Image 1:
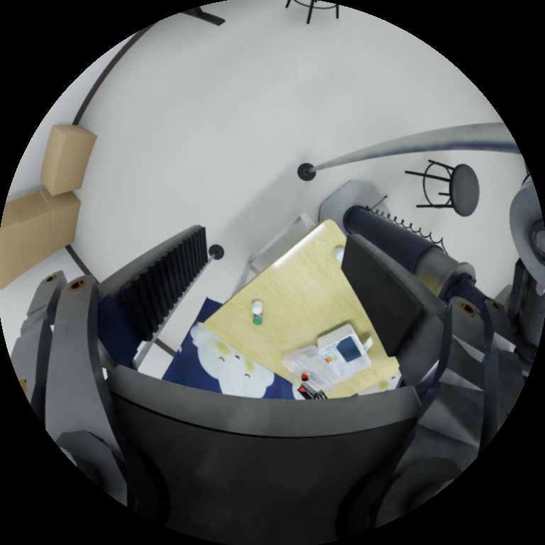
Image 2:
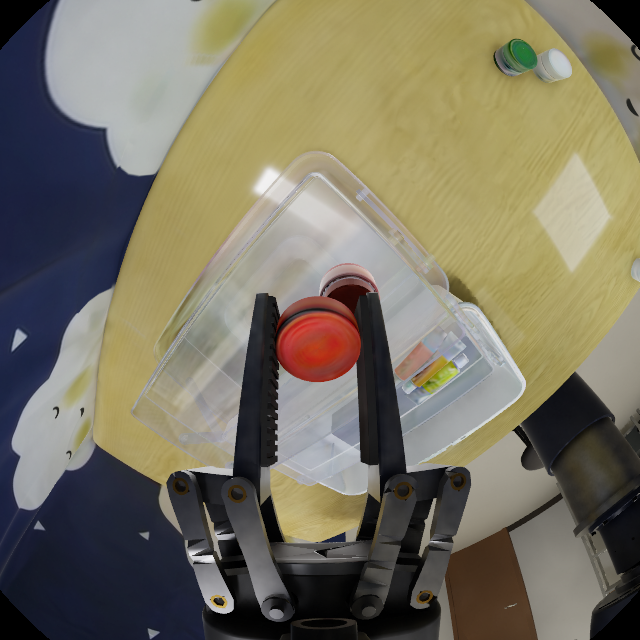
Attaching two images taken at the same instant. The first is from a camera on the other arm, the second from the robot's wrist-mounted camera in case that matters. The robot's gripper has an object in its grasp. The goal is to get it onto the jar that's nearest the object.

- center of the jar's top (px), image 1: [305, 379]
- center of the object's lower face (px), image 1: [303, 387]
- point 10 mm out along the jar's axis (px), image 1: [305, 381]
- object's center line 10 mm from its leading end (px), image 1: [304, 389]
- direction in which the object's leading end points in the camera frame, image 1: [0.03, -0.41, 0.91]
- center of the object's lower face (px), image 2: [317, 333]
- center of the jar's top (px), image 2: [350, 310]
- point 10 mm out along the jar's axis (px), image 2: [352, 320]
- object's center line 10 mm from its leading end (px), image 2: [317, 346]
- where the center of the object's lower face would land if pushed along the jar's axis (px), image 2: [319, 307]
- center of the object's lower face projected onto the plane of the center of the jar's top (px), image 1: [303, 381]

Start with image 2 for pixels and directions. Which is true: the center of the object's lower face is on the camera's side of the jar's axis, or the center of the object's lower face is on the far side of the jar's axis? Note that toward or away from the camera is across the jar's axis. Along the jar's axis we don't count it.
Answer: camera's side

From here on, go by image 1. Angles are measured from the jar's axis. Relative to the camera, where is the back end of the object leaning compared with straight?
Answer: Toward the camera
